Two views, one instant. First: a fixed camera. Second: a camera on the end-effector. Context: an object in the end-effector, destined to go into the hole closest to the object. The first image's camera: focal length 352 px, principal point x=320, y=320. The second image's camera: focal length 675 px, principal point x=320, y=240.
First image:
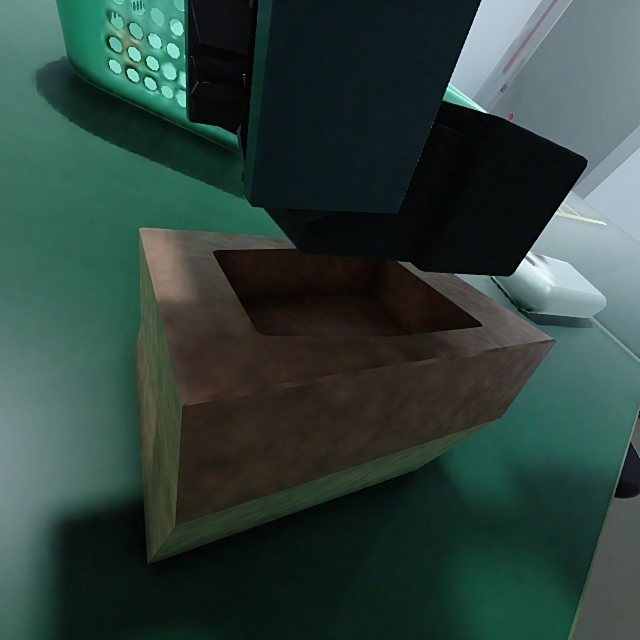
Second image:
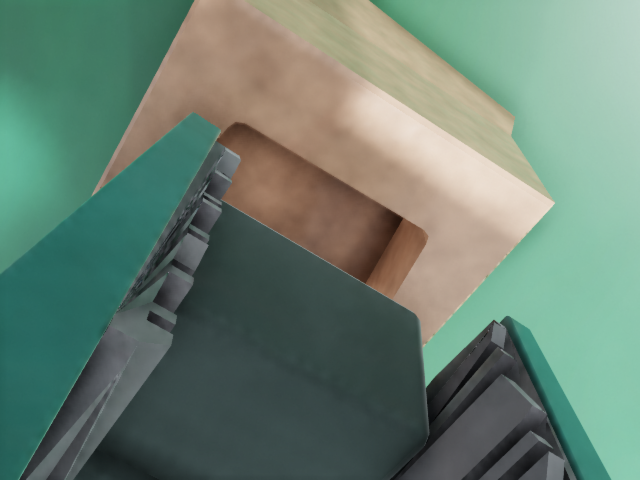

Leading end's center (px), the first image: x=375, y=228
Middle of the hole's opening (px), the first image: x=345, y=284
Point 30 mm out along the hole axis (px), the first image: x=381, y=171
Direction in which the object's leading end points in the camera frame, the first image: [-0.30, 0.79, 0.53]
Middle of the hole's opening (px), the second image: x=243, y=310
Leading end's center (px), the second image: x=222, y=383
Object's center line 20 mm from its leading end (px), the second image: x=193, y=477
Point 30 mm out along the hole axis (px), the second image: x=222, y=428
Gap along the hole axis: 16.4 mm
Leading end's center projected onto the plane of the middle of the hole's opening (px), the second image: x=234, y=324
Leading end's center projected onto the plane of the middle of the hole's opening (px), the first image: x=356, y=284

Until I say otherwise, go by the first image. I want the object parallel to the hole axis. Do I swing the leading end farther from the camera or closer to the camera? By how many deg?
Closer, 1.4°

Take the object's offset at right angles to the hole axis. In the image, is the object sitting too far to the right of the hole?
Yes

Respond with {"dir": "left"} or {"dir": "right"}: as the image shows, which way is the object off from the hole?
{"dir": "right"}

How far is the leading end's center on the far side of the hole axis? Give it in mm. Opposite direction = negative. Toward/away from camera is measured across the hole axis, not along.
2.4

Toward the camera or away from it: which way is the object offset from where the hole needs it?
Away

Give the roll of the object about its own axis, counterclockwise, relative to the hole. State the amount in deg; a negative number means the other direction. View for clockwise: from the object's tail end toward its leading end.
0.4

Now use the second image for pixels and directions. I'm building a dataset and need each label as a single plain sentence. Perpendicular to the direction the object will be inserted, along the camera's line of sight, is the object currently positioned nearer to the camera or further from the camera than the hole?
It is positioned further from the camera.
